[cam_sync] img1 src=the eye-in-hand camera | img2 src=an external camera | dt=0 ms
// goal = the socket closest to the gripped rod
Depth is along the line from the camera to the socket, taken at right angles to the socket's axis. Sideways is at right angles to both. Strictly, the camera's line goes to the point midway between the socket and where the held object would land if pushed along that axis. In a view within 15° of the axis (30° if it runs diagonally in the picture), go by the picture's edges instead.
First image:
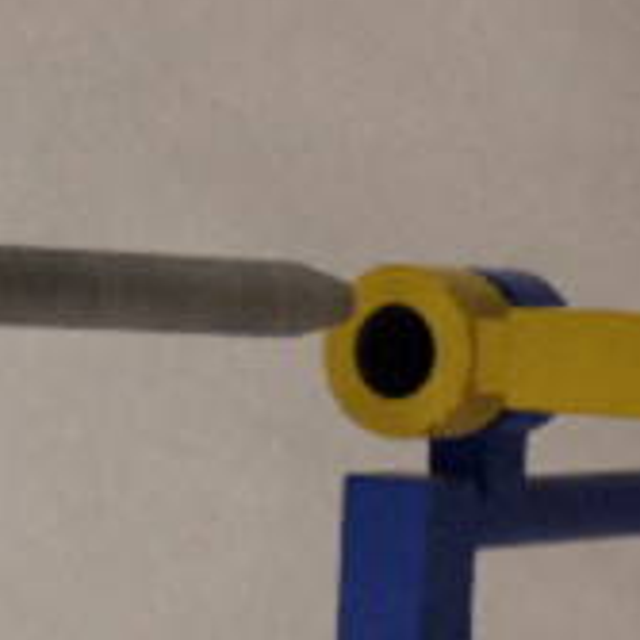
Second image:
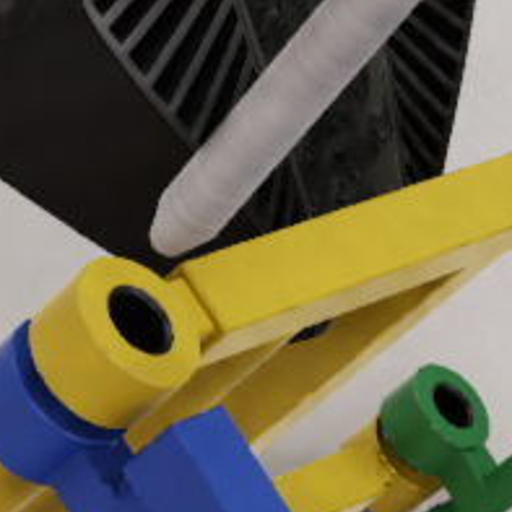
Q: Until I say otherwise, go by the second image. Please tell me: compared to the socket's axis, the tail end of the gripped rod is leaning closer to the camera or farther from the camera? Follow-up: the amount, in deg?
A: 15° closer

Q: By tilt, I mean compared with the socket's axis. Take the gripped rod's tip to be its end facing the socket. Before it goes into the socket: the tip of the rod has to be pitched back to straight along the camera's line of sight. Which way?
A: Toward the lens

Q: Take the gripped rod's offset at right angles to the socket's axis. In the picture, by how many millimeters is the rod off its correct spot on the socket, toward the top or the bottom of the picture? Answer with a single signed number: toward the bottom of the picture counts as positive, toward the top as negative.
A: -3.8 mm
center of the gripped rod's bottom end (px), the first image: (341,302)
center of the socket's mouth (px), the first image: (394,351)
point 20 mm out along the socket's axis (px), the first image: (249,352)
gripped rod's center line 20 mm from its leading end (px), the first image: (136,292)
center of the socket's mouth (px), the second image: (140,319)
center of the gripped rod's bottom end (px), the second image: (167,240)
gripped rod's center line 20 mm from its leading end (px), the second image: (262,128)
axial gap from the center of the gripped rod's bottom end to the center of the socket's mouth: 7.6 mm
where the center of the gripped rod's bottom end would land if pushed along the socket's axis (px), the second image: (116,284)
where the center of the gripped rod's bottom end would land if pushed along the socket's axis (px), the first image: (394,302)
